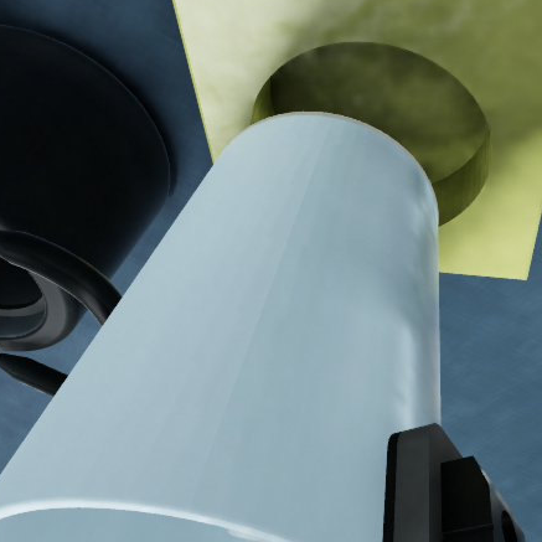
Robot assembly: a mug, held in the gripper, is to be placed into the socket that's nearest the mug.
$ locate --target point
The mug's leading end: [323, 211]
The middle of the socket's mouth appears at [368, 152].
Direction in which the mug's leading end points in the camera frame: [0.14, -0.66, 0.74]
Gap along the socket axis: 14.5 mm
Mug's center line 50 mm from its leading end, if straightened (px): [280, 364]
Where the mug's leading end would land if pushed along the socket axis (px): [333, 177]
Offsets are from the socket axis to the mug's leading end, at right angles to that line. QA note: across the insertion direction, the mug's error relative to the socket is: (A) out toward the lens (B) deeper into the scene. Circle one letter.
B
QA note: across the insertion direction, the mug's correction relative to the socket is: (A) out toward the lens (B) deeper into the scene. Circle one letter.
A
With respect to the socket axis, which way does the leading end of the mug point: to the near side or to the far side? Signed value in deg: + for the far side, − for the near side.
+5
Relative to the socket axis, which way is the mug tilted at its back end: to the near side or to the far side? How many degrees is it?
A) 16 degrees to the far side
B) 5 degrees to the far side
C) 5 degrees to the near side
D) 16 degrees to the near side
C
